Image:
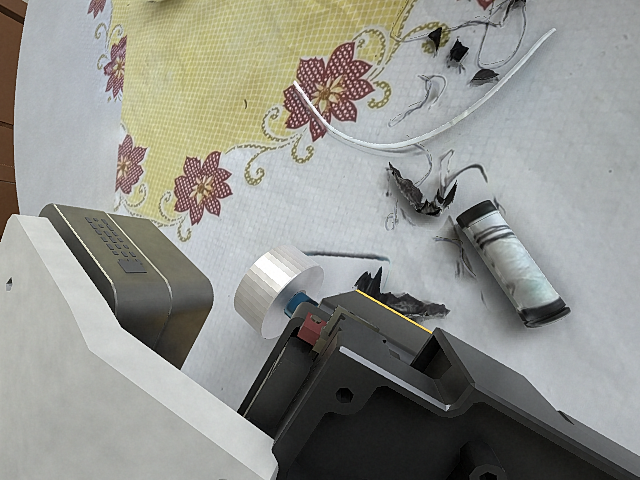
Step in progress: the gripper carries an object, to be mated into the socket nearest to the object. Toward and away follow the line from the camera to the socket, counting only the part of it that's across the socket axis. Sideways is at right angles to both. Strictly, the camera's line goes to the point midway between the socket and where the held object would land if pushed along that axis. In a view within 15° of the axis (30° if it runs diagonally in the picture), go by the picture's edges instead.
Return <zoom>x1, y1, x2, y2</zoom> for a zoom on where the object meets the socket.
<zoom>240, 260, 340, 360</zoom>
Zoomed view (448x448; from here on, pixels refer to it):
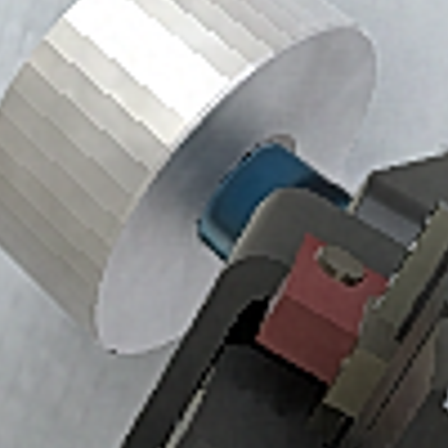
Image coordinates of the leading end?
[242, 192]
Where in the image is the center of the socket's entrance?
[247, 191]
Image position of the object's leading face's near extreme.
[224, 176]
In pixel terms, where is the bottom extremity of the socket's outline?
[201, 247]
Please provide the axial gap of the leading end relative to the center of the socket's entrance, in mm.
0.9 mm
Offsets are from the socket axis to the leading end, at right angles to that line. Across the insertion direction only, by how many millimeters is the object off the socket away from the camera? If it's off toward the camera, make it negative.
-3.4 mm
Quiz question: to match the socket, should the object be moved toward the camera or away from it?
Away from it
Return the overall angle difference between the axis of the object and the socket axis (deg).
0°
